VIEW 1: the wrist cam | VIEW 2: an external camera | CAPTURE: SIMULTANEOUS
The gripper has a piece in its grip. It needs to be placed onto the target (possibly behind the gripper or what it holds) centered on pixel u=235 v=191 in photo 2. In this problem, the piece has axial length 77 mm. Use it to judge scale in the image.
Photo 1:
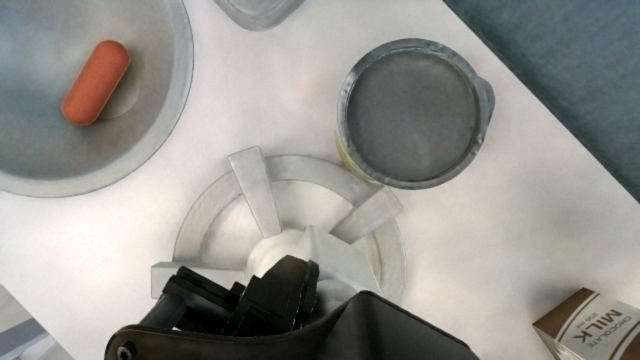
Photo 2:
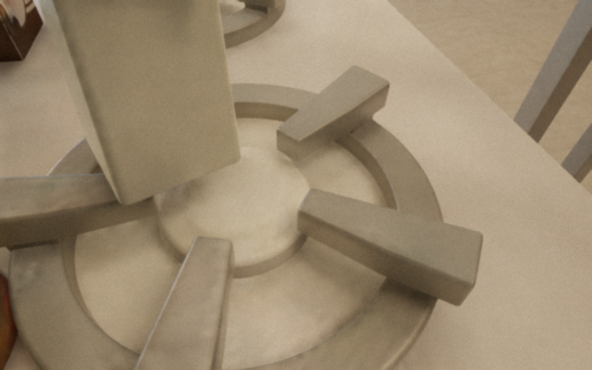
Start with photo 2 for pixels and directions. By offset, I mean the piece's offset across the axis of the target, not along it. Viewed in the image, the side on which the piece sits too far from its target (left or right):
Left

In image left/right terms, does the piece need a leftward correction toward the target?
No

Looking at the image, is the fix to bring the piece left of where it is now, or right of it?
The fix is to bring it right.

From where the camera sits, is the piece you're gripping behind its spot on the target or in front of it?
Behind

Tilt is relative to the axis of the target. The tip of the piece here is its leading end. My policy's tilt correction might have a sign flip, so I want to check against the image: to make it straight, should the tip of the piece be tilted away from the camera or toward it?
The tip should be tilted away from the camera.

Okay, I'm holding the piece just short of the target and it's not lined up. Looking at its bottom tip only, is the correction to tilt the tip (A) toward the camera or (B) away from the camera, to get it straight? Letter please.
B

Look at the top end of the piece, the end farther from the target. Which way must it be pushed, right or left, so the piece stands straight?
Left

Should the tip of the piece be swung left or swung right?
It should be swung right.

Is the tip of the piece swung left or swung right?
It's swung left.
